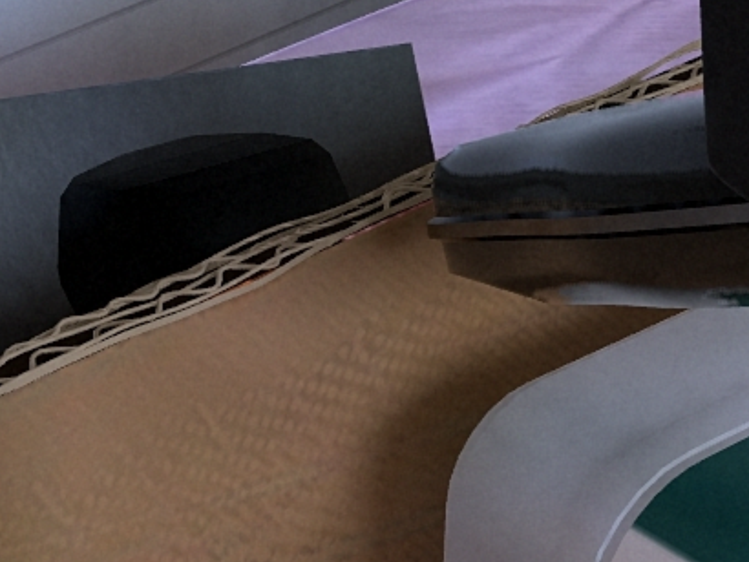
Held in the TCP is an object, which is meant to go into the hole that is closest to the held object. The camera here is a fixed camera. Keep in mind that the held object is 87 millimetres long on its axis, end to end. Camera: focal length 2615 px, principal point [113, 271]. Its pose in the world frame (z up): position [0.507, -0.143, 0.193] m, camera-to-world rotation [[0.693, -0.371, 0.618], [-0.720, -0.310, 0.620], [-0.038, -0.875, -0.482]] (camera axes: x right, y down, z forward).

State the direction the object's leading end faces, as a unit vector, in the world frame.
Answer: [0.10, 0.90, -0.43]
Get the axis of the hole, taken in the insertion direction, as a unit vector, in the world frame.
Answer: [0.07, 0.87, -0.49]
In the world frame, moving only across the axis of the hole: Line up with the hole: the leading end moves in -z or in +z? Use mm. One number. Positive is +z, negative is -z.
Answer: 3.0
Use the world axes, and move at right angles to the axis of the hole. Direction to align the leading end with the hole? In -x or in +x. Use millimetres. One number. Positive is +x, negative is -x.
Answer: 1.1
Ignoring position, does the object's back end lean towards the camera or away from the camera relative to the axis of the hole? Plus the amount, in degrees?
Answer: towards, 1.1°
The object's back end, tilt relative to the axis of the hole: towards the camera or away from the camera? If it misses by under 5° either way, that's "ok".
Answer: ok
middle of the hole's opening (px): [213, 238]
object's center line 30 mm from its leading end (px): [674, 197]
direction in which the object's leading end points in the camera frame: [-0.56, 0.06, 0.83]
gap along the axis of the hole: 37.2 mm
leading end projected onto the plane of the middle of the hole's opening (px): [217, 271]
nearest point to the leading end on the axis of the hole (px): [440, 185]
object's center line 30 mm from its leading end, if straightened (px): [673, 172]
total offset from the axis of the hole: 3.6 mm
